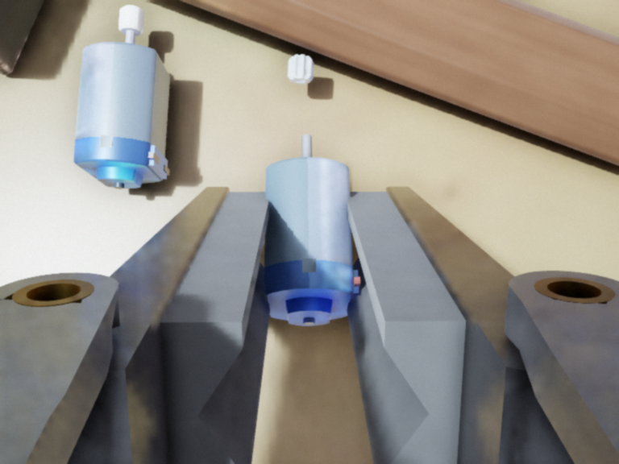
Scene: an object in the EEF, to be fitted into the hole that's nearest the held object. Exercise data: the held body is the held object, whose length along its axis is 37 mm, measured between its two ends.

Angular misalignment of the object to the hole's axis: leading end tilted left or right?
Left

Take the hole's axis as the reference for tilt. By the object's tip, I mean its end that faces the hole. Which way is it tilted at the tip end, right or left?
left

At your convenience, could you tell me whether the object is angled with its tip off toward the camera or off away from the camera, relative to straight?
Away

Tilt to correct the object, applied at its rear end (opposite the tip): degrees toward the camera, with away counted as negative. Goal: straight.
-15.0°

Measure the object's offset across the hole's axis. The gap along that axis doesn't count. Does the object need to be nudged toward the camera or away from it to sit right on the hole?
Away from it

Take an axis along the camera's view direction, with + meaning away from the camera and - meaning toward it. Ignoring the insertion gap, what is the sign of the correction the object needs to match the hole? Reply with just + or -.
+
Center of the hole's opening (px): [300, 81]
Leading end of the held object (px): [306, 136]
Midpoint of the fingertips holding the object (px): [307, 245]
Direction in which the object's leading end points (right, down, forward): [-0.01, -0.92, 0.40]
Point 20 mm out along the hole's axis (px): [294, 175]
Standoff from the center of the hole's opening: 1.4 cm
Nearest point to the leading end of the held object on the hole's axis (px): [296, 147]
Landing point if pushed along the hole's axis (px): [310, 64]
